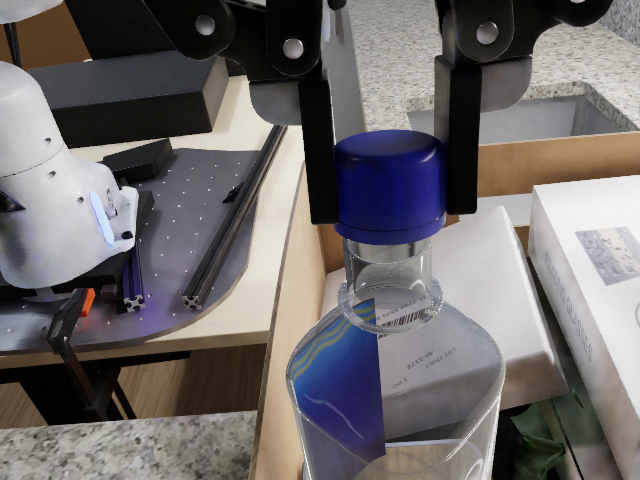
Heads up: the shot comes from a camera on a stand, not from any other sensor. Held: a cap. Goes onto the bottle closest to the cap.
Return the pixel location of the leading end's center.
[388, 220]
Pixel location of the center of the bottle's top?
[386, 239]
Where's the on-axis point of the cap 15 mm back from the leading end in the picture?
[386, 168]
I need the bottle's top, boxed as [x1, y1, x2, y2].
[342, 215, 431, 266]
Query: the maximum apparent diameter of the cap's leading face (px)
112
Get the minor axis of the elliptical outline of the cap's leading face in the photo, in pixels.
46
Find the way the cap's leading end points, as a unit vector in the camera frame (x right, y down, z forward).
[0.09, 0.90, 0.44]
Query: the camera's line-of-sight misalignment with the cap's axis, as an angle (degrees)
66
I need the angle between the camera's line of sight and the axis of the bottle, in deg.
54
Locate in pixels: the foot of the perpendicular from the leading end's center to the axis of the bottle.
[385, 217]
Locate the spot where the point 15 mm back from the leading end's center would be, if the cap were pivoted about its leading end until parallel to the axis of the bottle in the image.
[386, 172]
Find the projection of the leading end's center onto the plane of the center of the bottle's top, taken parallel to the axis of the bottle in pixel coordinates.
[389, 242]
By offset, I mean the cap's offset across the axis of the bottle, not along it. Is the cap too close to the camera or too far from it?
Too close
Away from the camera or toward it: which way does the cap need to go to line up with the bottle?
away
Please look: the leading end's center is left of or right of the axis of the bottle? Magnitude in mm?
0.8 mm right
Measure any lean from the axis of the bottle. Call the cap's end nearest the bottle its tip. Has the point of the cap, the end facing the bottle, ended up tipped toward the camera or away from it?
Toward the camera
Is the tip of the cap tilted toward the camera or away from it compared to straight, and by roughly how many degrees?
Toward the camera, 9°
